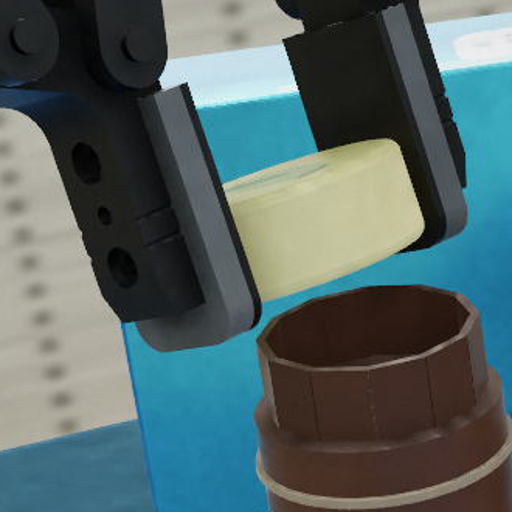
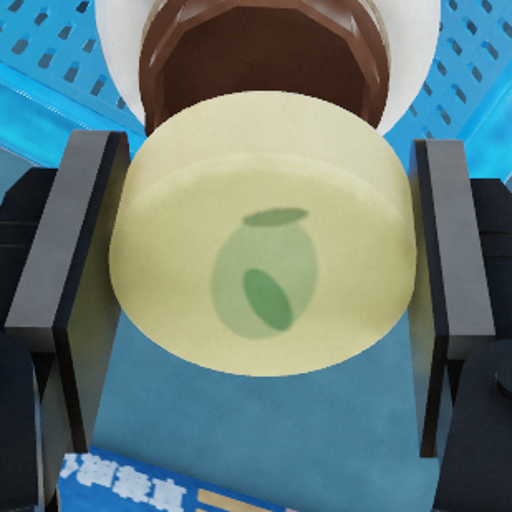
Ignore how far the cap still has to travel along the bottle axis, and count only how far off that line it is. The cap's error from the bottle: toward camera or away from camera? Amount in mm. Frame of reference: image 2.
Away from camera, 10.7 mm.
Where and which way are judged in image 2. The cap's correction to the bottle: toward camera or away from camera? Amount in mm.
Toward camera, 10.7 mm.
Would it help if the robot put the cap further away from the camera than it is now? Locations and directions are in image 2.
No
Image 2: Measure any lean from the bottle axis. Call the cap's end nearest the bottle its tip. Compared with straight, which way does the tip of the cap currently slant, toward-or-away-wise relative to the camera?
Toward the camera
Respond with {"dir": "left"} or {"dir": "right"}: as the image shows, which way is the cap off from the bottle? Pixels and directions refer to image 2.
{"dir": "right"}
